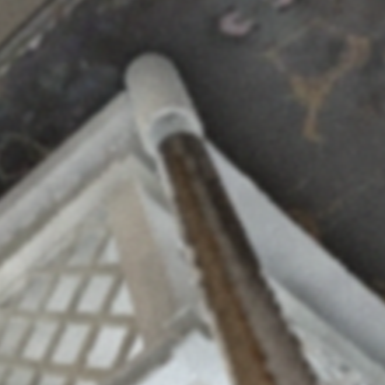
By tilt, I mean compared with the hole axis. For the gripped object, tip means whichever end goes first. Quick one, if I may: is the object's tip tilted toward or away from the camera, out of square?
Away

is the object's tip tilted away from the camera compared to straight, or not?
yes

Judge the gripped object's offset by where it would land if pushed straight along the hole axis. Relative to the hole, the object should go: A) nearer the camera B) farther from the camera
B

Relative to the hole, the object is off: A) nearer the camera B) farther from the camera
A
